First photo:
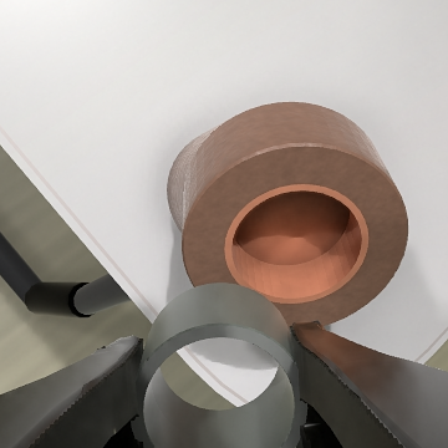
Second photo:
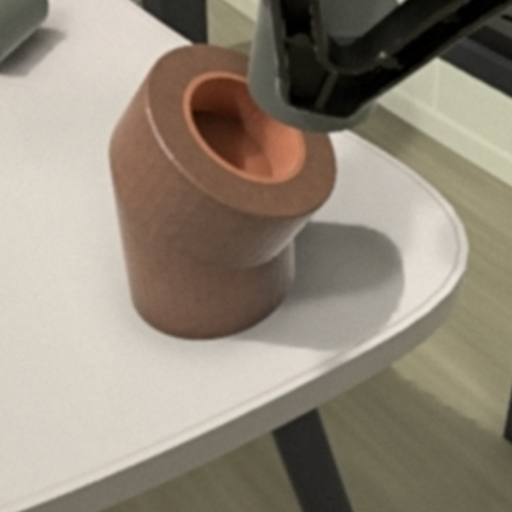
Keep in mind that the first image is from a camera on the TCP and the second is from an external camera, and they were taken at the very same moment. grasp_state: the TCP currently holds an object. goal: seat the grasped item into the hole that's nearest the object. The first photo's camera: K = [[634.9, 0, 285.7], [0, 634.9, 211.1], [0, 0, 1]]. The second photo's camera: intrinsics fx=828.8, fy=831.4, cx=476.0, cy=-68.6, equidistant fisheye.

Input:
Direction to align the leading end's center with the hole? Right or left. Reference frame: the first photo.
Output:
Right

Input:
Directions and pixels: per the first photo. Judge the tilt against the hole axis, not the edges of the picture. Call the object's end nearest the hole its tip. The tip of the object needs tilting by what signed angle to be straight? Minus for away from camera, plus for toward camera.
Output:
+23°

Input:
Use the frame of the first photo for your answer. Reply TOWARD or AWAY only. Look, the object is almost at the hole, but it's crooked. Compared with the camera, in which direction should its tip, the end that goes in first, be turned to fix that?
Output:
TOWARD

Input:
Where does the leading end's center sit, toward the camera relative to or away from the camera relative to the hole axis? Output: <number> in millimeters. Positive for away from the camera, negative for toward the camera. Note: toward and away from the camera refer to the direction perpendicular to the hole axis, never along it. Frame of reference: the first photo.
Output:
-2.9

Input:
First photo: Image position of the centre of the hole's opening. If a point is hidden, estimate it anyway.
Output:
x=297, y=247

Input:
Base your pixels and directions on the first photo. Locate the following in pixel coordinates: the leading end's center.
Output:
x=220, y=352

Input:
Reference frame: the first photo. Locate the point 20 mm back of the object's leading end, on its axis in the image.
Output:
x=219, y=404

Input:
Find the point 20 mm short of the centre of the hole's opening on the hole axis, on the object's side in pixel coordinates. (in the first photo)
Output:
x=310, y=305

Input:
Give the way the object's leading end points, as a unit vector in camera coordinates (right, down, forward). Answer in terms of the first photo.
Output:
[-0.10, -0.16, 0.98]

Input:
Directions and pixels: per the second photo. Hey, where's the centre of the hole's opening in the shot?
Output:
x=245, y=125

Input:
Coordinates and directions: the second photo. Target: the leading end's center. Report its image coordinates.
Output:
x=312, y=87

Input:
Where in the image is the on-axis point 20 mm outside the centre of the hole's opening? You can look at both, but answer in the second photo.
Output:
x=288, y=70

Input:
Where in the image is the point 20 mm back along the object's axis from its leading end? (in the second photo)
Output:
x=329, y=6

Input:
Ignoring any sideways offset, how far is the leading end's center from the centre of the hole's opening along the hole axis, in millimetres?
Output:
32.3 mm

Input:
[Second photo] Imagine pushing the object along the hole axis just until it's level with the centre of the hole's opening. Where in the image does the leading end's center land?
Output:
x=236, y=181

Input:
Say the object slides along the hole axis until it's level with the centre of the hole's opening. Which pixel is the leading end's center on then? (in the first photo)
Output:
x=215, y=248

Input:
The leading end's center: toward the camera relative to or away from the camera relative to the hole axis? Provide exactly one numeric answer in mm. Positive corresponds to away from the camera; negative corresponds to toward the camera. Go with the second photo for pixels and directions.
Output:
-17.3
